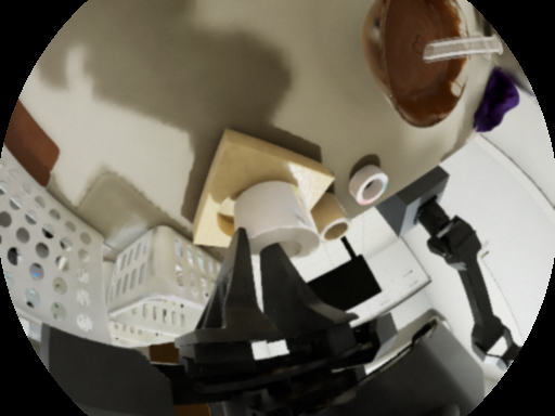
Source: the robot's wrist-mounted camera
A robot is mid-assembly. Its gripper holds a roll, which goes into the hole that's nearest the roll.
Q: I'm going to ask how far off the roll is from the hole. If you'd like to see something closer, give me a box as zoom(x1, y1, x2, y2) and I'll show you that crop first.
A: zoom(160, 110, 360, 310)
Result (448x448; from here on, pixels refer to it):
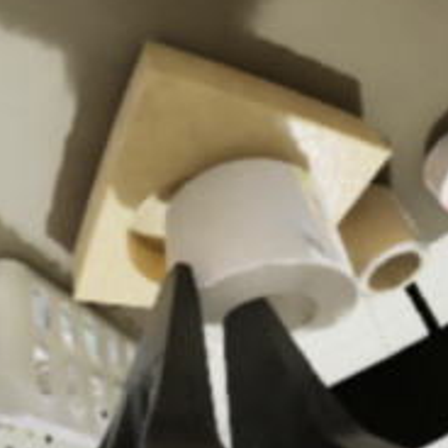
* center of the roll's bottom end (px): (245, 221)
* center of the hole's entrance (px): (209, 237)
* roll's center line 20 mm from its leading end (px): (255, 264)
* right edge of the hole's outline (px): (288, 211)
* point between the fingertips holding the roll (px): (202, 278)
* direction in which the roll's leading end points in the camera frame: [-0.19, -0.74, 0.65]
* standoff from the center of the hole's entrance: 3.4 mm
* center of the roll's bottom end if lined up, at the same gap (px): (211, 244)
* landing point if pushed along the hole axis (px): (243, 215)
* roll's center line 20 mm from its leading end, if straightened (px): (261, 261)

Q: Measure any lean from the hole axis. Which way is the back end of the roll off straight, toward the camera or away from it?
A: Away from the camera, by 2°.

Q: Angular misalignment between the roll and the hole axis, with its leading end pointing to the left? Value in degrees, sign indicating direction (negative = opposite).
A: -6

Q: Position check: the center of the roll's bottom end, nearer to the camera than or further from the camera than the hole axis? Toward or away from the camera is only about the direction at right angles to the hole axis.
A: nearer

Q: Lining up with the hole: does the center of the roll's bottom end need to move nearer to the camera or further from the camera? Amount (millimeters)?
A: 5.9 mm further
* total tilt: 6°
